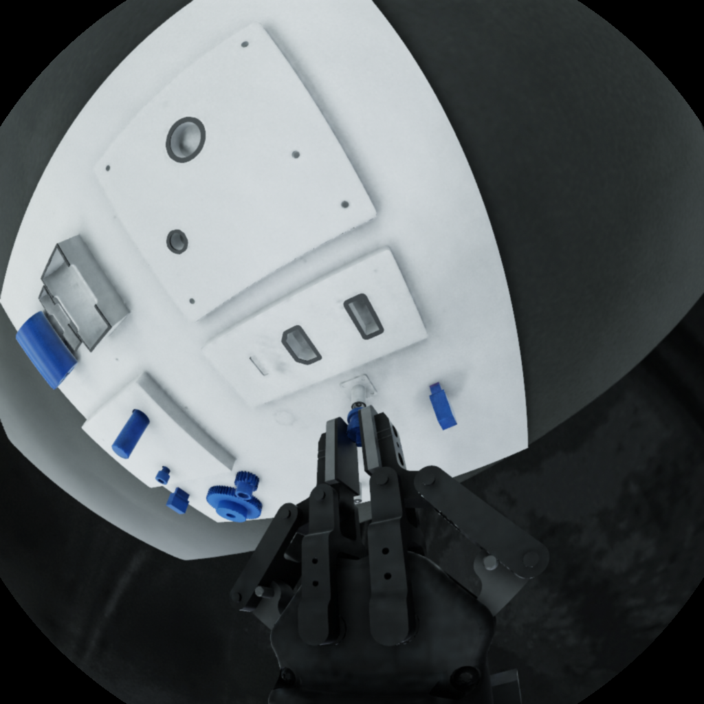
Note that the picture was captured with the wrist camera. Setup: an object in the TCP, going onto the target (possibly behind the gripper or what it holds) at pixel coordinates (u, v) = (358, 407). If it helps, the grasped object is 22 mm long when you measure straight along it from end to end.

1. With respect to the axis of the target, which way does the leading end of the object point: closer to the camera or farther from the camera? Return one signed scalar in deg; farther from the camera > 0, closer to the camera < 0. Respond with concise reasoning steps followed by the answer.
Leading end at x=360, y=416
20 mm back along its center line: x=359, y=441
If it were straight, that would be at x=360, y=444
The difference has a component of 2.5 px closer to the camera
At about 1.19 px/mm, that's 2.5 / 1.19 = 2.1 mm
Its rear end leans asin(2.1 / 20) = 6° that way, so its leading end points farther from the camera
=> 6
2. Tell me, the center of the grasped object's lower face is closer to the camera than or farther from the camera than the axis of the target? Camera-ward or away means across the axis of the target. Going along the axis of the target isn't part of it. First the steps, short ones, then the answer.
Leading end at x=360, y=416, target at x=358, y=407
Gap along the axis ≈ 4.2 mm
Pushed straight on, it lands at x=359, y=411
Its miss has a component of 3.7 px farther from the camera
Scale that way ≈ 1.24 px/mm
Offset = 3.7 / 1.24 = 3.0 mm
=> farther
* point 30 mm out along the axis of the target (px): x=359, y=450
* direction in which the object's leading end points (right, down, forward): [0.03, -0.47, 0.88]
